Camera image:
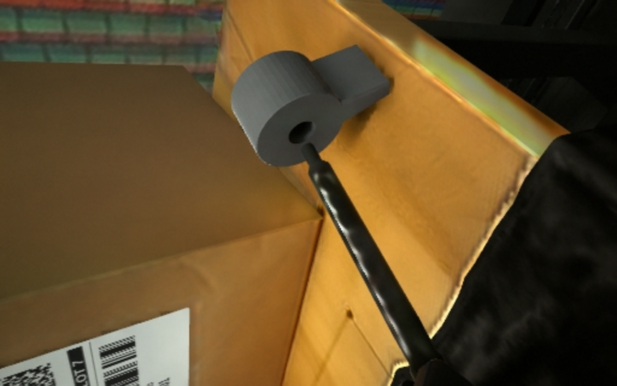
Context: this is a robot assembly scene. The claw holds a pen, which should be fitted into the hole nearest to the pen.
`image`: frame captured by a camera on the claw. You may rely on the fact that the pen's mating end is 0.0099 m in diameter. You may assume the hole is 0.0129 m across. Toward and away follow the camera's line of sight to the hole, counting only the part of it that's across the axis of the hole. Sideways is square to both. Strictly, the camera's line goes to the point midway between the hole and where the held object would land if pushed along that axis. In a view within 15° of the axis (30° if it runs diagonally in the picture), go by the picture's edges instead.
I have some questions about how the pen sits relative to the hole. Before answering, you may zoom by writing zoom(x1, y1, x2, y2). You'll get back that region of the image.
zoom(230, 70, 360, 200)
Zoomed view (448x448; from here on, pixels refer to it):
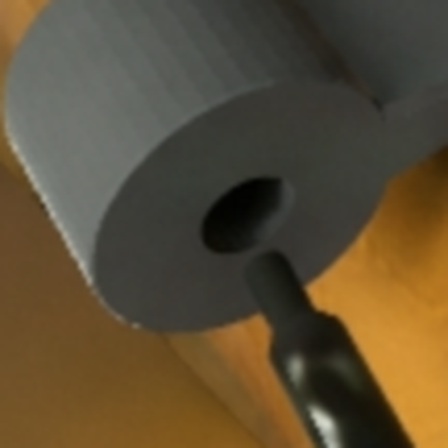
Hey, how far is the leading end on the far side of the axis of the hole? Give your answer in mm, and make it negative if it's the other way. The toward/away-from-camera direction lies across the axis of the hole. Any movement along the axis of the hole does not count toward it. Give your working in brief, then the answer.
Leading end at (265, 268), hole at (247, 216)
Gap along the axis ≈ 8.2 mm
Pushed straight in, it lands at (236, 223)
Its miss has a component of 0.1 px away from the camera
Scale that way ≈ 4.8 px/mm
Offset = 0.1 / 4.8 = 0.0 mm
Answer: 0.0
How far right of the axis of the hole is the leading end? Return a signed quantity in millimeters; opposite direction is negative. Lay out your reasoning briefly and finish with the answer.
Leading end at (265, 268), hole at (247, 216)
Gap along the axis ≈ 8.2 mm
Pushed straight in, it lands at (236, 223)
Its miss has a component of 13.7 px left
Scale that way ≈ 7.99 px/mm
Offset = 13.7 / 7.99 = 1.7 mm
Answer: -1.7
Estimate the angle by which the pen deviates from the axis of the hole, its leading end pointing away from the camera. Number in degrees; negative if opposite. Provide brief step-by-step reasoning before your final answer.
Leading end at (265, 268)
20 mm back along its center line: (329, 386)
If it were straight, that would be at (343, 388)
The difference has a component of 7.5 px toward the camera
At about 4.25 px/mm, that's 7.5 / 4.25 = 1.8 mm
Its back end leans asin(1.8 / 20) = 5° that way, so its leading end points away from the camera
Answer: 5
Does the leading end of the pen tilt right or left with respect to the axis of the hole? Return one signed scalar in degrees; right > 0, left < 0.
3
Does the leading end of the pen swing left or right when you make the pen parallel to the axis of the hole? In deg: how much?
Left, 3°
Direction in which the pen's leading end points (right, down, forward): [-0.37, -0.74, 0.56]
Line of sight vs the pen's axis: 50°
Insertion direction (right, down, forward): [-0.45, -0.74, 0.49]
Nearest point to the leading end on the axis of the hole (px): (277, 261)
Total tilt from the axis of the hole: 6°
